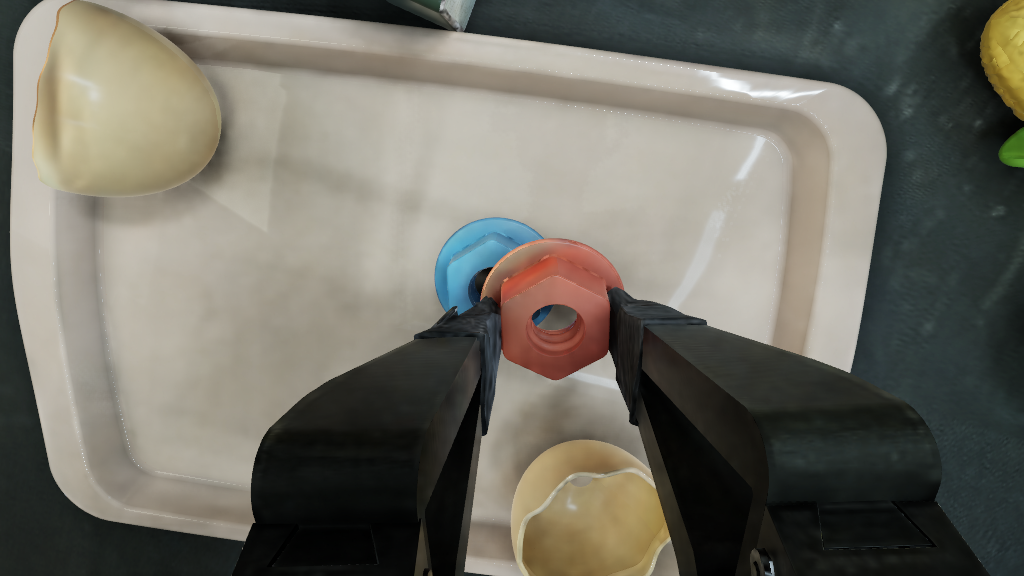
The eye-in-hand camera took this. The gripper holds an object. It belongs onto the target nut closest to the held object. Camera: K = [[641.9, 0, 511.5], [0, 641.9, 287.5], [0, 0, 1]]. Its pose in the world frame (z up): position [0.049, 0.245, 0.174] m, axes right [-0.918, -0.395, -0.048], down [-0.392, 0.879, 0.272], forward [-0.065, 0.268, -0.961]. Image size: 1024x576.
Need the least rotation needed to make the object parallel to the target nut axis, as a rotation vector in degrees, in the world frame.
[8, 6, 0]

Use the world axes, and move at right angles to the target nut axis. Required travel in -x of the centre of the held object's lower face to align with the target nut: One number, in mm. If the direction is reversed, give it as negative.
-13.6

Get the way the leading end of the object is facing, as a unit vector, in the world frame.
[0.11, -0.14, -0.98]

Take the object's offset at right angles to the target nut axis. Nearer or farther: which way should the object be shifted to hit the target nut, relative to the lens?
Farther

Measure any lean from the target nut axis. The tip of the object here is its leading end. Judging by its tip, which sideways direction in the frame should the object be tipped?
Right

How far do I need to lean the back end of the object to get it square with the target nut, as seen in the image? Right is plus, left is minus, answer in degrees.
-4°

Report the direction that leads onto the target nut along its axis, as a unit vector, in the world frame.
[0.00, 0.00, -1.00]

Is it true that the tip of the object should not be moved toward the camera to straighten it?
Yes

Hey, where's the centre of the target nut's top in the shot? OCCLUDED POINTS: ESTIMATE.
(493, 291)

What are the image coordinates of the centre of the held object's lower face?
(552, 303)

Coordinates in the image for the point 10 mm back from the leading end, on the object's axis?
(554, 323)

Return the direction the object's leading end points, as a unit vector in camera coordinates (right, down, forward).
[0.00, -0.43, 0.90]

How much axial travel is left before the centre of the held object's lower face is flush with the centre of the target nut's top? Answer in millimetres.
10.3 mm

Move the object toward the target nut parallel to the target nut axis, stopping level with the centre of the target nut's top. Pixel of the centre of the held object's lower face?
(552, 291)

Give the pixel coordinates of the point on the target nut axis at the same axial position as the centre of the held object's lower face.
(490, 303)

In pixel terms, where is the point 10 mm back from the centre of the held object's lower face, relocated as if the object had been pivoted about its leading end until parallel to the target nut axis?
(553, 316)
